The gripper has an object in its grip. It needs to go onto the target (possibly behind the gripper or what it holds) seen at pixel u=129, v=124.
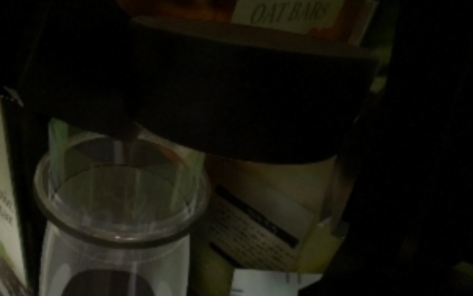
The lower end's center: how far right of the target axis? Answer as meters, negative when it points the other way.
+0.018

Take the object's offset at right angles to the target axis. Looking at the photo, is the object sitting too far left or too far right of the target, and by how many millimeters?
Too far right, 18 mm

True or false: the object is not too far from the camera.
True

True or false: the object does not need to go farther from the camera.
False

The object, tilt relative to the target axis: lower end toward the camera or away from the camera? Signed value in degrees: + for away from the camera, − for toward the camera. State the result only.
-9
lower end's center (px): (225, 118)
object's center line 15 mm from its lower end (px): (245, 33)
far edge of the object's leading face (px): (220, 92)
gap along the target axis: 0.007 m
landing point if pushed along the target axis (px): (216, 150)
